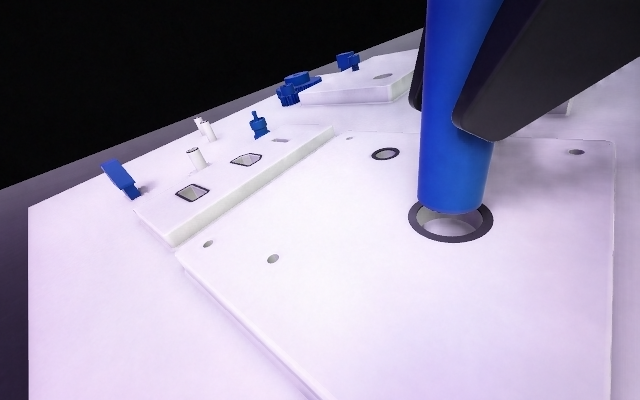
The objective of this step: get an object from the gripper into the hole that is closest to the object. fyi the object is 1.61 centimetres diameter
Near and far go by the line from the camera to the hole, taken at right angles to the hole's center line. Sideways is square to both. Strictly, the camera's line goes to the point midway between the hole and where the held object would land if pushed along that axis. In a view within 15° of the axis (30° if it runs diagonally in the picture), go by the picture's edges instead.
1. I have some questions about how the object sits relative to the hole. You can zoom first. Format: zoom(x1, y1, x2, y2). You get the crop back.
zoom(290, 0, 610, 320)
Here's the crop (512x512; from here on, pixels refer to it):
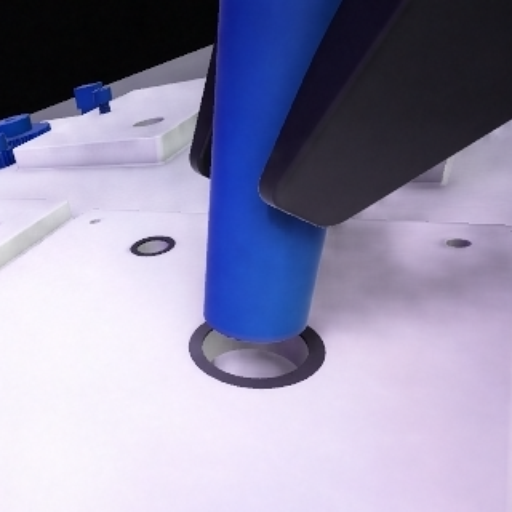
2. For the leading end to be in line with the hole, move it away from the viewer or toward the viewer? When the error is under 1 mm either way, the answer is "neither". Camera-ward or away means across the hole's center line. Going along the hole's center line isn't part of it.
neither
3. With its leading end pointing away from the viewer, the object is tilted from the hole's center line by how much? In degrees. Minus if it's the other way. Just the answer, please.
-4
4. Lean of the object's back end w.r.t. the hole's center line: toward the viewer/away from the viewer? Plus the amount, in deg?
Away, 4°
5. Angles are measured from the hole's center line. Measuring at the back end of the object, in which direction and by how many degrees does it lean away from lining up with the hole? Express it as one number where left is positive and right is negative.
-4°
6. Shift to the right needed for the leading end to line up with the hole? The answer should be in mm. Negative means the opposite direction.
0.1
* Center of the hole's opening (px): (252, 345)
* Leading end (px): (252, 317)
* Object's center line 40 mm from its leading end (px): (287, 42)
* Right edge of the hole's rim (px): (309, 347)
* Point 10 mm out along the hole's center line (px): (253, 298)
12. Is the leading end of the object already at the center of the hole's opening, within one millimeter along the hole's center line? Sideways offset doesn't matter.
No
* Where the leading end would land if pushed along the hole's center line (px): (252, 344)
